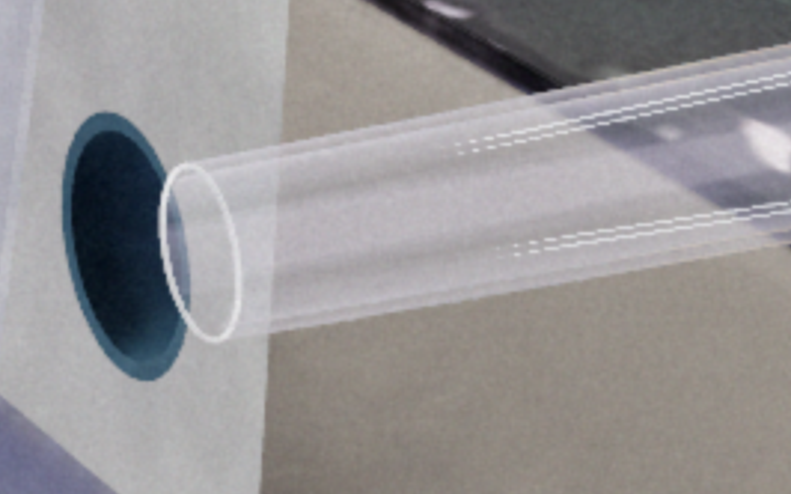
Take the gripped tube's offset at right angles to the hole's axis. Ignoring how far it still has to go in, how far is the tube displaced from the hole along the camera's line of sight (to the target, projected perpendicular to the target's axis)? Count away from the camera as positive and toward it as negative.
+4.5 mm
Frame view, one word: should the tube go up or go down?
up
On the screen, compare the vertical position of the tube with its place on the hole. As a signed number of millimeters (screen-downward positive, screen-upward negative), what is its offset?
+1.3 mm
